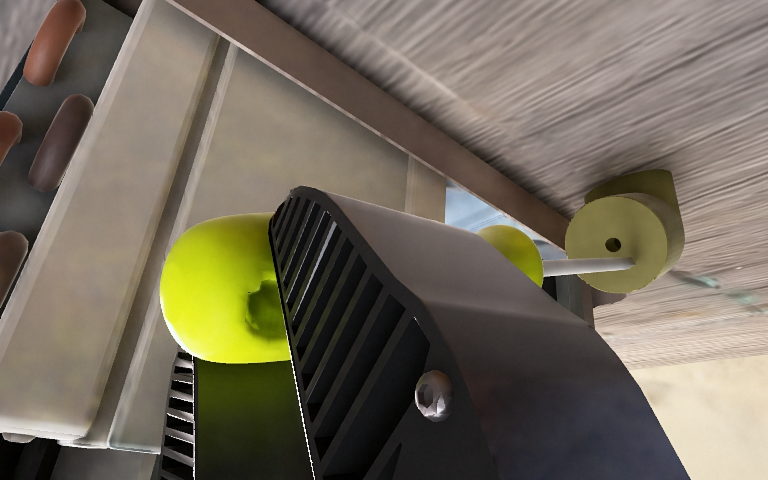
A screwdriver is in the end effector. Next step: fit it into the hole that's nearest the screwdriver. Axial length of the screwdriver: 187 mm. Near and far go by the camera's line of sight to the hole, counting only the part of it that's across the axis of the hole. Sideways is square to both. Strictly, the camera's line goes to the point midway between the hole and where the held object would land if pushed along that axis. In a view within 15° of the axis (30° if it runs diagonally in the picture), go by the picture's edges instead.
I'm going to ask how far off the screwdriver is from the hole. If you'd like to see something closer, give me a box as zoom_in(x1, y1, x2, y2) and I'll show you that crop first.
zoom_in(560, 200, 660, 300)
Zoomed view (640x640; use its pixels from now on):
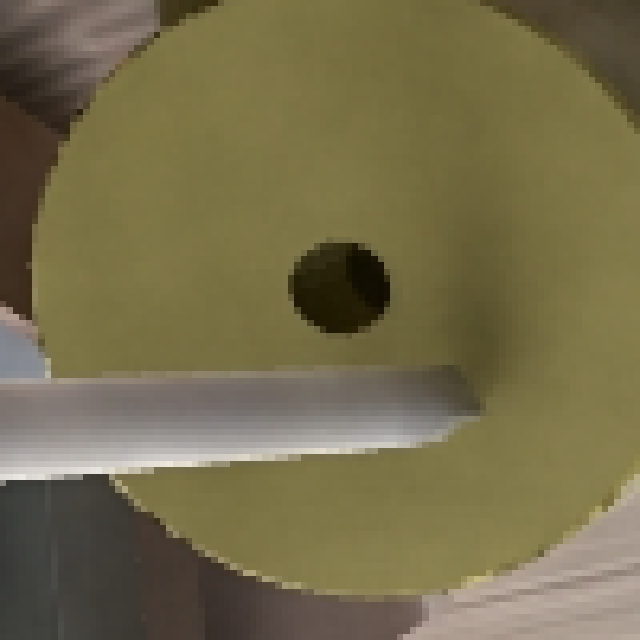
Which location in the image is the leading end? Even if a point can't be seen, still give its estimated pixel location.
(470, 401)
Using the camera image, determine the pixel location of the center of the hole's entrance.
(339, 288)
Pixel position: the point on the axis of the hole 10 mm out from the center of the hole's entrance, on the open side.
(289, 306)
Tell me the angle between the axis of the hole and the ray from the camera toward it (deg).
18 deg
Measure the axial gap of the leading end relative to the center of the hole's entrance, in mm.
0.7 mm
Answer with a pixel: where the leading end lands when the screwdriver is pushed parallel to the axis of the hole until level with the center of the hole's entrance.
(473, 399)
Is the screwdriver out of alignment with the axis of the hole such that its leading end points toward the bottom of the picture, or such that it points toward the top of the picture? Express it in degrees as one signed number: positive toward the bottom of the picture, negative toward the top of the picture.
8
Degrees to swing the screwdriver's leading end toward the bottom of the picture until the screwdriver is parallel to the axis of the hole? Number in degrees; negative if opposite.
-8
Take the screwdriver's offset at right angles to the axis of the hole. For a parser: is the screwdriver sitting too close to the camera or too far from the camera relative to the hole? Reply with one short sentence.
It is too close to the camera.
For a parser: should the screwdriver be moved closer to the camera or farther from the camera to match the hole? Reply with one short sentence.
It should be moved farther from the camera.
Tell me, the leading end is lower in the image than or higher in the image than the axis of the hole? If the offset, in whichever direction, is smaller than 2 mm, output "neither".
lower
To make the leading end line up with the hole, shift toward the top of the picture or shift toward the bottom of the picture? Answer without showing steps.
up
